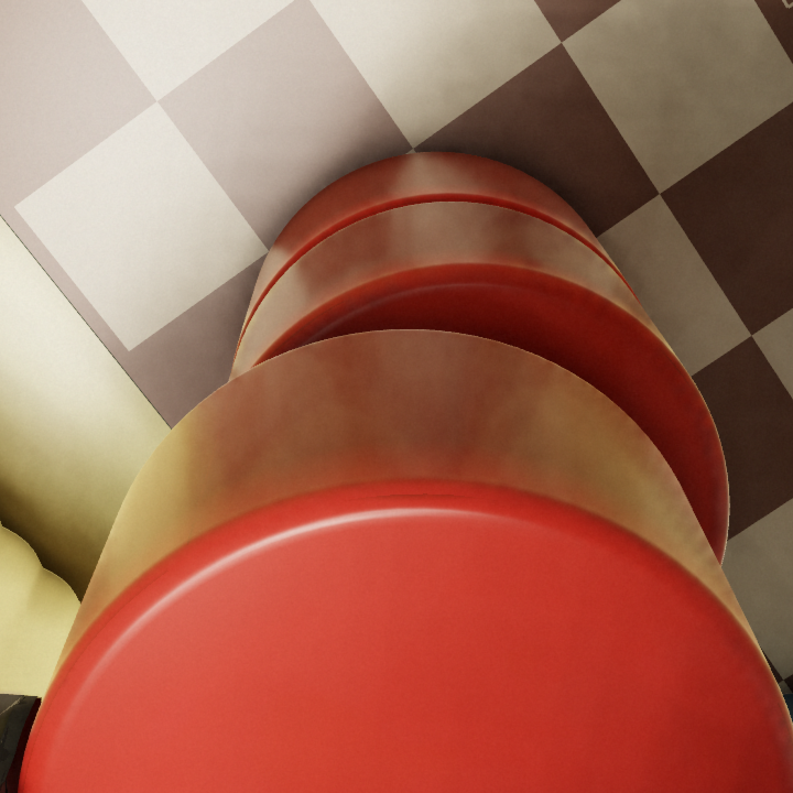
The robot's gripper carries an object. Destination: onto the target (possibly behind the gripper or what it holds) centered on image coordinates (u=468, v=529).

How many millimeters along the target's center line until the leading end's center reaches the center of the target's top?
18 mm

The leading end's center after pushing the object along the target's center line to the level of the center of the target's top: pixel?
(402, 534)

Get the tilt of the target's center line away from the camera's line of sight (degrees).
23

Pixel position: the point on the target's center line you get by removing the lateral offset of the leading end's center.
(480, 605)

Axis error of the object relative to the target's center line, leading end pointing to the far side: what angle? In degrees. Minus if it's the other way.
-1

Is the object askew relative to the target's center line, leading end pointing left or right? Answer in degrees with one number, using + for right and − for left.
1

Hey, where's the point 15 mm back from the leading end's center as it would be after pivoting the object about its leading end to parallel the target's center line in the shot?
(411, 691)

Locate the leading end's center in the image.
(406, 611)

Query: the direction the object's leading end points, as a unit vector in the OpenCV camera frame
[-0.05, -0.33, 0.94]

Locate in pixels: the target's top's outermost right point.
(733, 498)
